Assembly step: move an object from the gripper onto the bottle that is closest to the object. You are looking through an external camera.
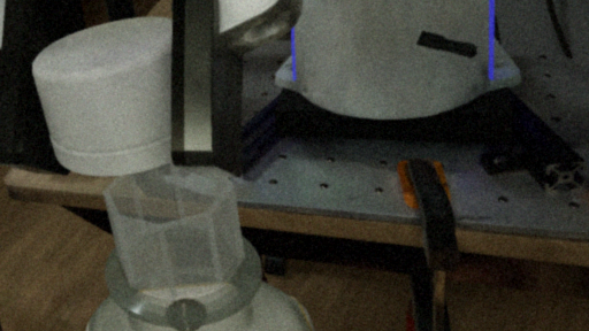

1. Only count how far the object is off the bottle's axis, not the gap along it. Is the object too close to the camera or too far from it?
Too far

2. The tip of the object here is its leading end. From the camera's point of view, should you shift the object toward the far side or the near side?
The near side

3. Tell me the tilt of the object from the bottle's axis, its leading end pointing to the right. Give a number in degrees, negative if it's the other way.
3.2

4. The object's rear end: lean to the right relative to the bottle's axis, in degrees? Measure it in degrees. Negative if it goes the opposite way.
-3.2

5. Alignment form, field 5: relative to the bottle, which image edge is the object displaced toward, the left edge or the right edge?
Left edge
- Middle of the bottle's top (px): (165, 188)
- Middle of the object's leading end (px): (130, 138)
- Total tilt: 3.3°
